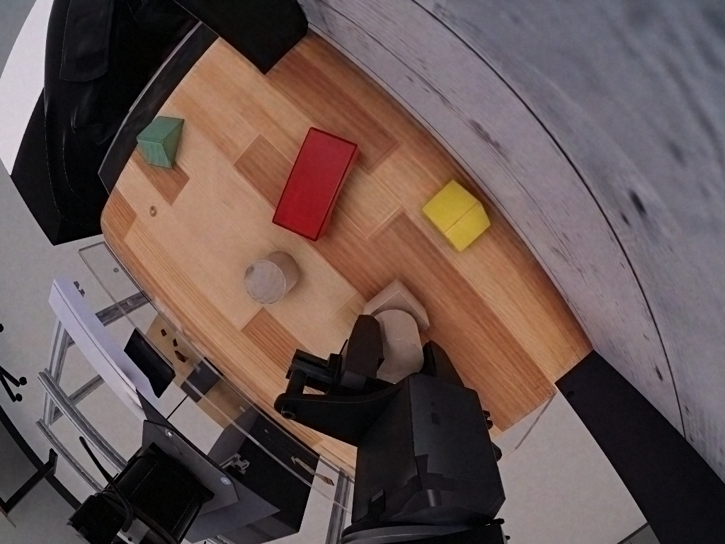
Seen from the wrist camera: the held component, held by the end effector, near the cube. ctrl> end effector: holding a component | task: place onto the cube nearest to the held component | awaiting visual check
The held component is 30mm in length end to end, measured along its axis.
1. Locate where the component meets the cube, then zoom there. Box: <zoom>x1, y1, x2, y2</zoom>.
<zoom>300, 250, 450, 400</zoom>
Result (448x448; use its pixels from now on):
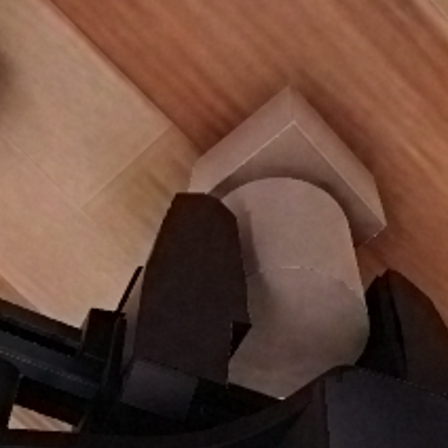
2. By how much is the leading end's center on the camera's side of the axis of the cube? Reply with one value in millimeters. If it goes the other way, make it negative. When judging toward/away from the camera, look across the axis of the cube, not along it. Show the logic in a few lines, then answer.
Leading end at (276, 240), cube at (286, 219)
Gap along the axis ≈ 6.5 mm
Pushed straight on, it lands at (276, 227)
Its miss has a component of 8.0 px away from the camera
Scale that way ≈ 4.52 px/mm
Offset = 8.0 / 4.52 = 1.8 mm
Answer: -1.8
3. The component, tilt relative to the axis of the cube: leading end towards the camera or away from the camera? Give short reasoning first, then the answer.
If it were straight, the component would be seen about 25° from end-on
It's seen about 33° from end-on
Its tail end leans 33 - 25 = 8° away from the camera, so its leading end points towards the camera
Answer: towards
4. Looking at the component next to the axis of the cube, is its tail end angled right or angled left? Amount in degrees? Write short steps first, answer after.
Leading end at (276, 240)
20 mm back along its center line: (282, 301)
If it were straight, that would be at (276, 287)
The difference has a component of 5.2 px right
At about 5.64 px/mm, that's 5.2 / 5.64 = 0.9 mm
Its tail end leans asin(0.9 / 20) = 3° that way, so its leading end points left
Answer: 3 degrees right
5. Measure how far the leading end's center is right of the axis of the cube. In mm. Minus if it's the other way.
-2.1
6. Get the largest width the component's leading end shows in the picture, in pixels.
147
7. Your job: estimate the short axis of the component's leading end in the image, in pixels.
122
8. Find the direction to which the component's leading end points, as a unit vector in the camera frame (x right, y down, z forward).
[0.03, -0.39, 0.92]
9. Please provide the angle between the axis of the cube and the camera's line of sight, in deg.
23
